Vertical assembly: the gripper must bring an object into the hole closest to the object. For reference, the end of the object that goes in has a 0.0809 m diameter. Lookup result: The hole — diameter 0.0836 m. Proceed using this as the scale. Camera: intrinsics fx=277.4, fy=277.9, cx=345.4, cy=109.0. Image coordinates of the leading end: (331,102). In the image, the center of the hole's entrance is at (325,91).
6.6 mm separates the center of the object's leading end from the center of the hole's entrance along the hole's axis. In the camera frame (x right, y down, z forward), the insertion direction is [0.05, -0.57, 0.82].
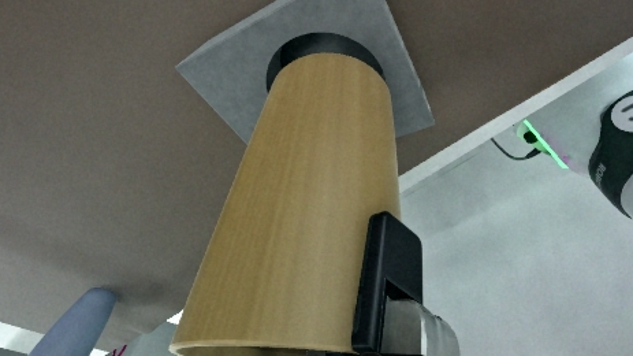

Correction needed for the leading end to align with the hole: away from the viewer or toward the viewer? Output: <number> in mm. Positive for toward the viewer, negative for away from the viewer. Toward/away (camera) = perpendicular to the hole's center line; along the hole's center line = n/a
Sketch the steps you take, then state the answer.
Leading end at (331,102), hole at (325,91)
Gap along the axis ≈ 6.6 mm
Pushed straight in, it lands at (331,97)
Its miss has a component of 4.7 px away from the viewer
Scale that way ≈ 1.21 px/mm
Offset = 4.7 / 1.21 = 3.9 mm
Answer: 3.9
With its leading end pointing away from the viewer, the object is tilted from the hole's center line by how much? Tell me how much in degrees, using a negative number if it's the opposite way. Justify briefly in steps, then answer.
If it were straight, the object would be seen about 34° from end-on
It's seen about 42° from end-on
Its back end leans 42 - 34 = 8° away from the viewer, so its leading end points toward the viewer
Answer: -8
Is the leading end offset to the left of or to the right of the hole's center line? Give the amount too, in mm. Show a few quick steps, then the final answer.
Leading end at (331,102), hole at (325,91)
Gap along the axis ≈ 6.6 mm
Pushed straight in, it lands at (331,97)
Its miss has a component of 7.5 px to the right
Scale that way ≈ 1.44 px/mm
Offset = 7.5 / 1.44 = 5.2 mm
Answer: right, 5.2 mm
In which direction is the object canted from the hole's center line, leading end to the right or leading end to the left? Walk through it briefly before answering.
Leading end at (331,102)
50 mm back along its center line: (323,162)
If it were straight, that would be at (321,154)
The difference has a component of 3.1 px to the right
At about 1.84 px/mm, that's 3.1 / 1.84 = 1.7 mm
Its back end leans asin(1.7 / 50) = 2° that way, so its leading end points to the left
Answer: left
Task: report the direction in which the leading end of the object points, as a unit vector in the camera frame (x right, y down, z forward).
[0.05, -0.68, 0.73]
